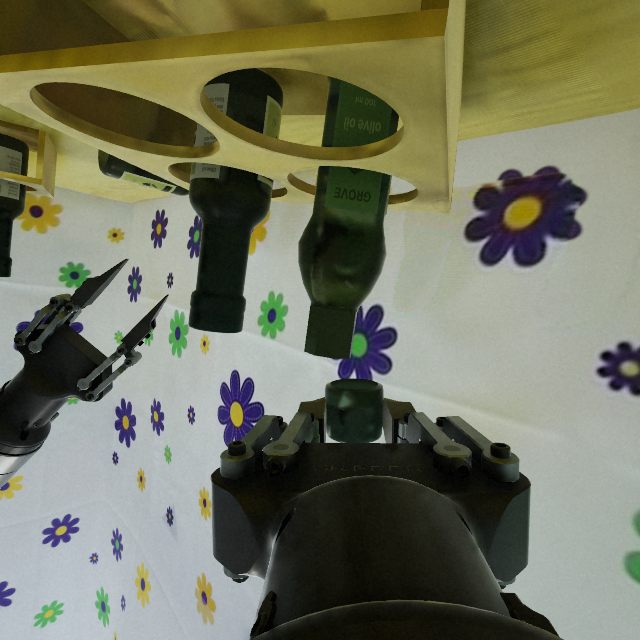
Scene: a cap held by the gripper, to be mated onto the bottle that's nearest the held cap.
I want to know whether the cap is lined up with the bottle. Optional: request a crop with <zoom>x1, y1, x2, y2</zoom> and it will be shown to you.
<zoom>250, 320, 430, 500</zoom>
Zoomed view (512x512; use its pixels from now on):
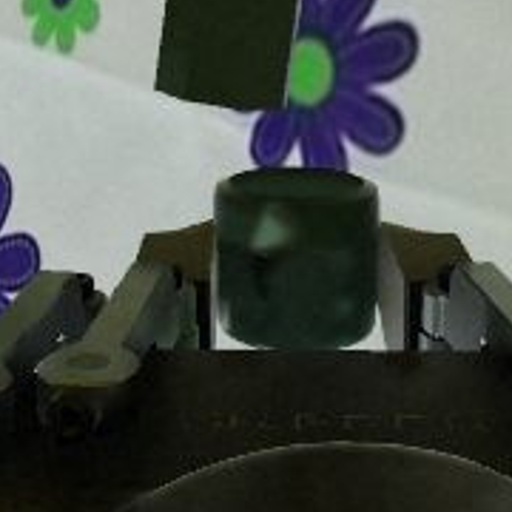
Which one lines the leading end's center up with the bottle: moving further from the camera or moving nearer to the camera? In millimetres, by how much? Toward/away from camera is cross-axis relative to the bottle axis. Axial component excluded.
Unclear from this view: somewhere between 6 mm nearer and 9 mm further. I'd look again from closer, or from another side.
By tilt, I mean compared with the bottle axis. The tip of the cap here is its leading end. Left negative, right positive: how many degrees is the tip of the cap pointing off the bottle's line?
-8°
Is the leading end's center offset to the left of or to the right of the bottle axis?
Right
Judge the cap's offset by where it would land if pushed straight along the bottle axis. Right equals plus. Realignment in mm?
-16 mm
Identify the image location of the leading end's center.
x=296, y=180
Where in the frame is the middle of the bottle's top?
x=221, y=96
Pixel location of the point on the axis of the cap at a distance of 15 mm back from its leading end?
x=296, y=257
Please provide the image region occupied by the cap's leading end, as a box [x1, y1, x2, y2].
[215, 163, 378, 200]
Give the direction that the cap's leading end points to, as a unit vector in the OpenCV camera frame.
[-0.01, -1.00, -0.07]
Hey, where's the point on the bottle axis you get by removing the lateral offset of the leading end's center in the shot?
x=211, y=167
